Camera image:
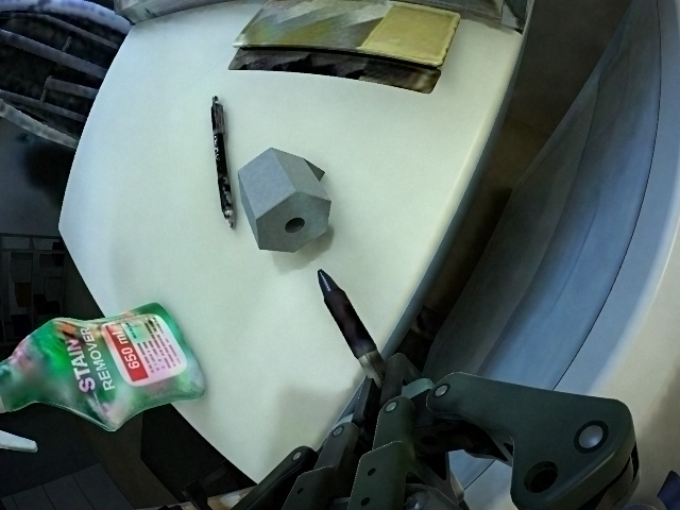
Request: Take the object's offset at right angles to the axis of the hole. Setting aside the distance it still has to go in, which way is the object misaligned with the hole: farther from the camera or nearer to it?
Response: Farther
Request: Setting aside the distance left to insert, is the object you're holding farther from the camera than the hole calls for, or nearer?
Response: Farther
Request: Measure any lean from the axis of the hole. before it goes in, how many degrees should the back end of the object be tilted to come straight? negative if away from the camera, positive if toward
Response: +4°
